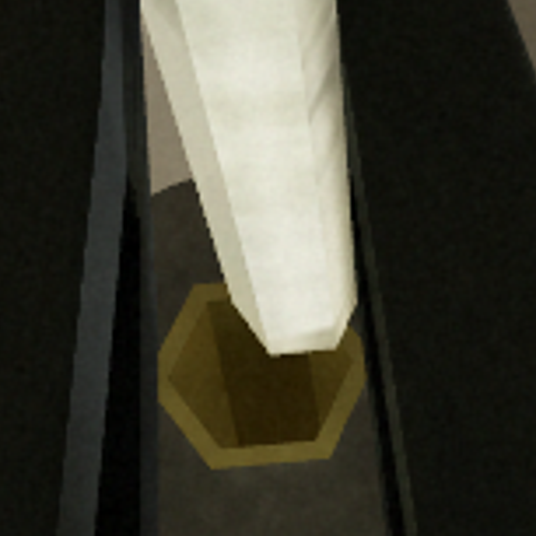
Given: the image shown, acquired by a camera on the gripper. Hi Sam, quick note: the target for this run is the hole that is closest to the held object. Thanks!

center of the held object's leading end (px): x=297, y=294
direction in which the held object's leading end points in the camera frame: [0.05, 0.32, 0.95]
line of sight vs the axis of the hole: 23.7°
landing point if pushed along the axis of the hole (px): x=304, y=335
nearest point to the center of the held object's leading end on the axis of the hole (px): x=252, y=329
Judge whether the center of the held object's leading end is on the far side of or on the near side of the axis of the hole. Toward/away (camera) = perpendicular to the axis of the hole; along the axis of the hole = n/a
far side
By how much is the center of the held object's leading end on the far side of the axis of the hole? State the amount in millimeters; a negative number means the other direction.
2
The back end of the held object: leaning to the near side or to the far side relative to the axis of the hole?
near side
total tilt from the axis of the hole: 15.5°
